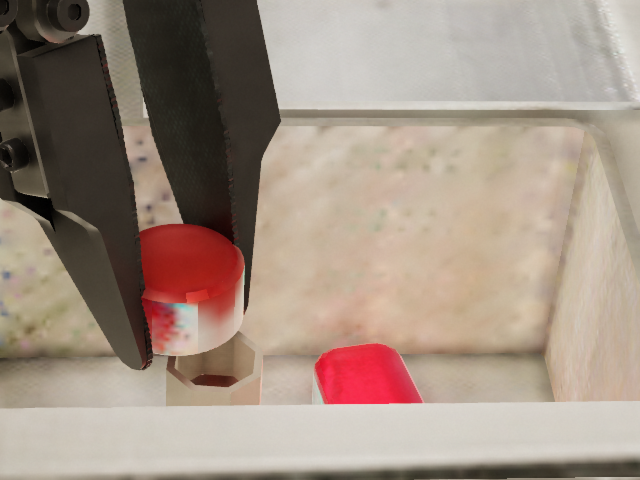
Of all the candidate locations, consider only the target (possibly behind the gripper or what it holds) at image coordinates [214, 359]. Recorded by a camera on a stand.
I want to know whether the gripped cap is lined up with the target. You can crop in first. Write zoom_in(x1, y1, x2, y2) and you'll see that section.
zoom_in(60, 120, 370, 430)
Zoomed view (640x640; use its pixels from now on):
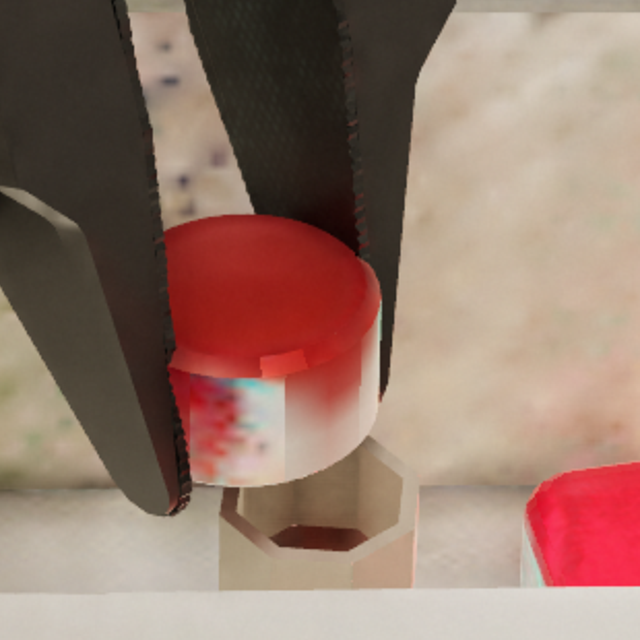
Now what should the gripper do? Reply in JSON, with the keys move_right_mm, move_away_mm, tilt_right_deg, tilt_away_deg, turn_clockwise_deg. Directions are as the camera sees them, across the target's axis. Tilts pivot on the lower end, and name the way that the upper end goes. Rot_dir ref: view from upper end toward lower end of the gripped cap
{"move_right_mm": 6.6, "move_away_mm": -1.6, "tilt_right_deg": 1, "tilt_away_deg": -3, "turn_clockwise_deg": 0}
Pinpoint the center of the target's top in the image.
x=319, y=494
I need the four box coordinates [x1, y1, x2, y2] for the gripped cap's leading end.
[107, 327, 378, 491]
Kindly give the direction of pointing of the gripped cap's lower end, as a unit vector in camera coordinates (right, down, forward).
[-0.03, 0.82, 0.57]
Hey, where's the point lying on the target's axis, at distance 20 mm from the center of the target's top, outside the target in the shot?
x=324, y=313
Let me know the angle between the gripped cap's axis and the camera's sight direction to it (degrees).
52.7
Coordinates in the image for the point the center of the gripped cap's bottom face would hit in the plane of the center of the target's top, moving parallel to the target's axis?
x=242, y=481
